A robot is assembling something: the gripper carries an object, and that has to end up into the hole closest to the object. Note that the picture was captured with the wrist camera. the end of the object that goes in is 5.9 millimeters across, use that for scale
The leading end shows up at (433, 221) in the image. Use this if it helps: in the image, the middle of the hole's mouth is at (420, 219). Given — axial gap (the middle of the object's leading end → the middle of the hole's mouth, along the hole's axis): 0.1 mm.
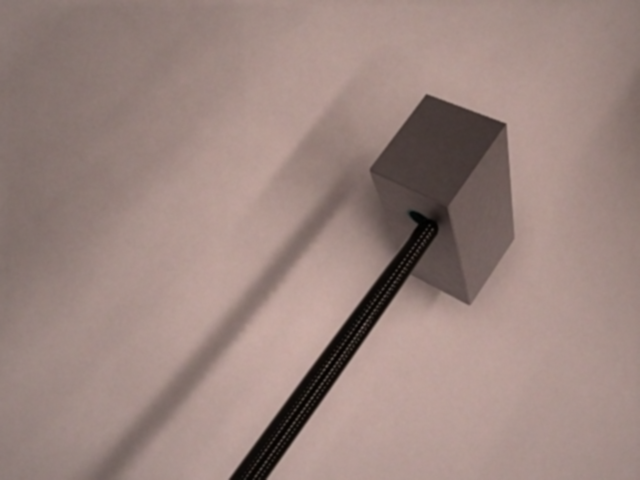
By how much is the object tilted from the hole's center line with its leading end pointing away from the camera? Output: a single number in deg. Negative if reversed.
4

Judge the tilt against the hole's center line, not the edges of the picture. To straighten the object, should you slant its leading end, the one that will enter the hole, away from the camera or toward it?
toward

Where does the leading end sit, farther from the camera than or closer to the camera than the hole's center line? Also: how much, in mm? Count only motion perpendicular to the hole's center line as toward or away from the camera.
4.2 mm closer
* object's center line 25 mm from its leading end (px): (379, 297)
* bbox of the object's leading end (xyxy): [425, 215, 441, 228]
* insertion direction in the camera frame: [0.58, -0.77, 0.26]
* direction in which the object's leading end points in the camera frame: [0.58, -0.74, 0.33]
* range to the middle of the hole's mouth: 18.2 cm
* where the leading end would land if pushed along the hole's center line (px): (433, 221)
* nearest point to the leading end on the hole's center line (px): (420, 219)
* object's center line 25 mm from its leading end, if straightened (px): (378, 299)
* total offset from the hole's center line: 5.2 mm
